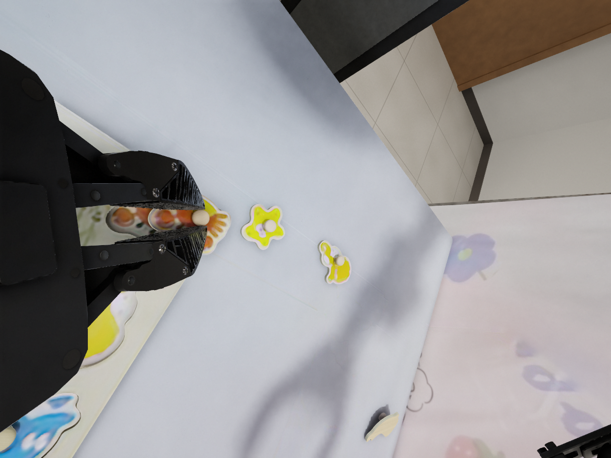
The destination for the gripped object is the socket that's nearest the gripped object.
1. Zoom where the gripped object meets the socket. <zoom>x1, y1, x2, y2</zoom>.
<zoom>60, 90, 290, 320</zoom>
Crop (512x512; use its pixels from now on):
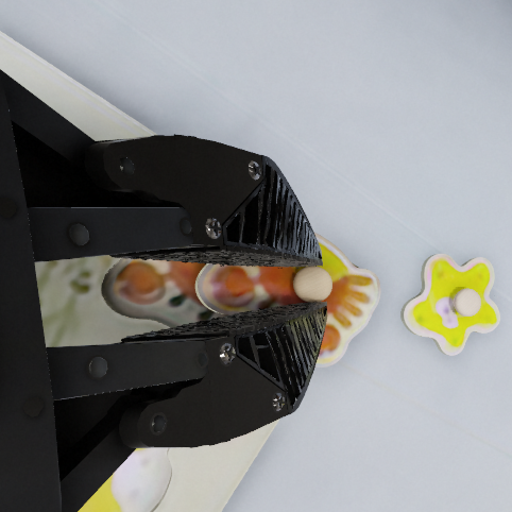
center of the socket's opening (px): (216, 289)
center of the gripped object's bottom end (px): (295, 288)
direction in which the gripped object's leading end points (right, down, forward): [-0.69, -0.02, 0.72]

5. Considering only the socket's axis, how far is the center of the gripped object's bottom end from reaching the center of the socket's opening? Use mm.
Hard to tell from nearly end-on: probably 0 to 19 mm. A side view would help.
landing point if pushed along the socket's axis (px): (288, 288)

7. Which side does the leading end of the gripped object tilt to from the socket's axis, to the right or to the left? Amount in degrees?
left, 6.8 degrees

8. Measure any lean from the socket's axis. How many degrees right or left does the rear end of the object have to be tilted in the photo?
6.8° left.
